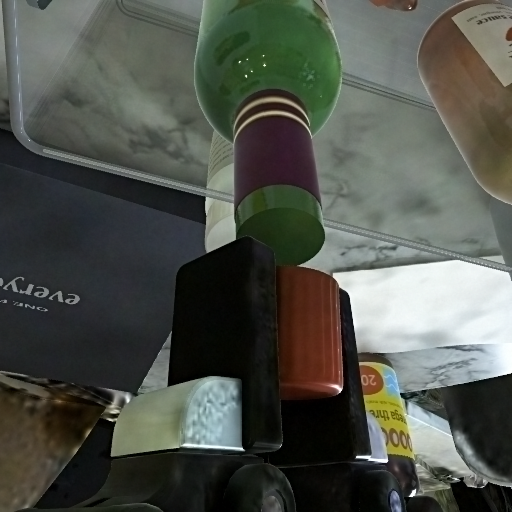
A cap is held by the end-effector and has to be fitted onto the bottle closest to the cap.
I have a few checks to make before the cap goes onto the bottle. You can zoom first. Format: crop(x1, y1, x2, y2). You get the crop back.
crop(140, 130, 450, 440)
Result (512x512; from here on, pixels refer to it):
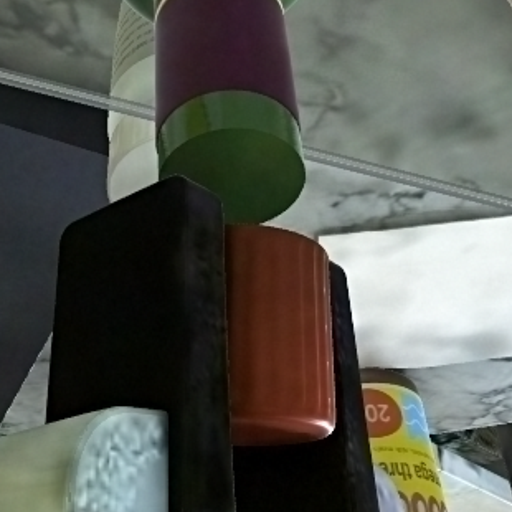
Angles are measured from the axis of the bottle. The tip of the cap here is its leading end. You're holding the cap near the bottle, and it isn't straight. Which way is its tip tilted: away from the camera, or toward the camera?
toward
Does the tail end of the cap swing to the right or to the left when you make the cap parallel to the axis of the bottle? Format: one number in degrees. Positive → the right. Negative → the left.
5
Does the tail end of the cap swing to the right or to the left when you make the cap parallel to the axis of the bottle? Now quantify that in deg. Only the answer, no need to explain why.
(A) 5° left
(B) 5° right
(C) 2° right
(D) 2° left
B
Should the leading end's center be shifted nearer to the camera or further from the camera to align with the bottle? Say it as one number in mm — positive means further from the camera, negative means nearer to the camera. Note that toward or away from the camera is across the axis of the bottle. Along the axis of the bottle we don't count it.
-1.5
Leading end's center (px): [235, 259]
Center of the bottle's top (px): [231, 182]
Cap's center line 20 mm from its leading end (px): [233, 417]
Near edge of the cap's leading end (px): [229, 221]
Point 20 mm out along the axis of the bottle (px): [240, 302]
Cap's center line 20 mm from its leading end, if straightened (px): [245, 401]
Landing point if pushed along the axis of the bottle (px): [230, 190]
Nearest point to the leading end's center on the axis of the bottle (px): [236, 252]
